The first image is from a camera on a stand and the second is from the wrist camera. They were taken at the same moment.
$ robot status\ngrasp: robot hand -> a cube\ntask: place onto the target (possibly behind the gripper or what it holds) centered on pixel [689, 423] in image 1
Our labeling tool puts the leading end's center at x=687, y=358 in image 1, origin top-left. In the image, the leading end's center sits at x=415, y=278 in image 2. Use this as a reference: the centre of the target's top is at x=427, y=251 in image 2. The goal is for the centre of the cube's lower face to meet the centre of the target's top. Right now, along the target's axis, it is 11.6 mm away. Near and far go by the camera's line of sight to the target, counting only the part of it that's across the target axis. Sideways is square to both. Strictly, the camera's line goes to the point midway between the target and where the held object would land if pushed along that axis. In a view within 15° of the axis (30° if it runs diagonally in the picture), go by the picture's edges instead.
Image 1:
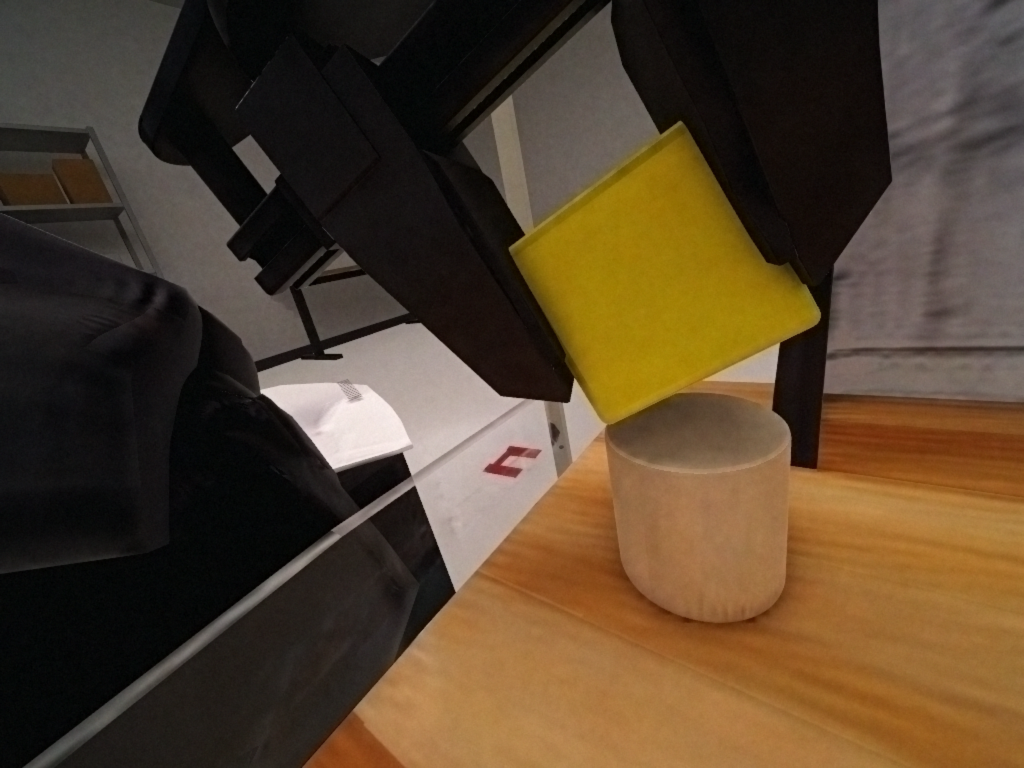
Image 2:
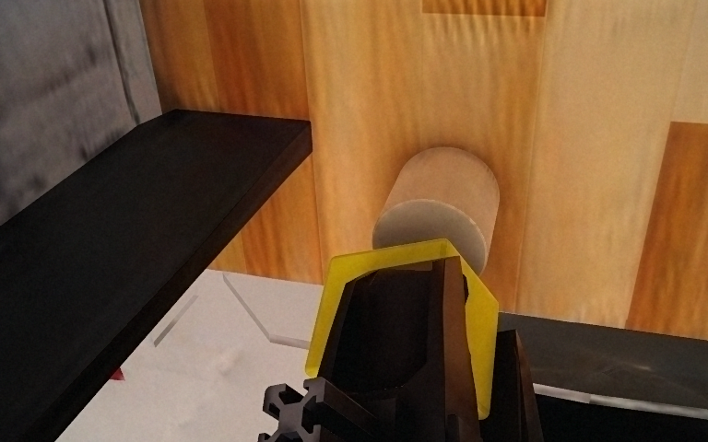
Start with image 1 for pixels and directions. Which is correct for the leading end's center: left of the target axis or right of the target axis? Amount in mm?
0 mm
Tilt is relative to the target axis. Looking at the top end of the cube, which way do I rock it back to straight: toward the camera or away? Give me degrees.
Toward the camera, 3°
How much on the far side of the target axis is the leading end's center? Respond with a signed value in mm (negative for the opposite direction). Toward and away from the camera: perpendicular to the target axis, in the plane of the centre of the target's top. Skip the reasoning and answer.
+1
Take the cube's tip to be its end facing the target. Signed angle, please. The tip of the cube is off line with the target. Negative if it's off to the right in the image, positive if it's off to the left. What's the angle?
-24°
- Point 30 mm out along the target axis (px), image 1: x=679, y=241
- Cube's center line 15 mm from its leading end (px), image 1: x=641, y=279
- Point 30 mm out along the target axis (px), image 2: x=400, y=330
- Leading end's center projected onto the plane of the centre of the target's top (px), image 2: x=425, y=250
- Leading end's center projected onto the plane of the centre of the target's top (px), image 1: x=690, y=421
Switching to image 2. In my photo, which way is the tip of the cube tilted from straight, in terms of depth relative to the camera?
Toward the camera
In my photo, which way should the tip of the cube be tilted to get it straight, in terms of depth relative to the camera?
Away from the camera
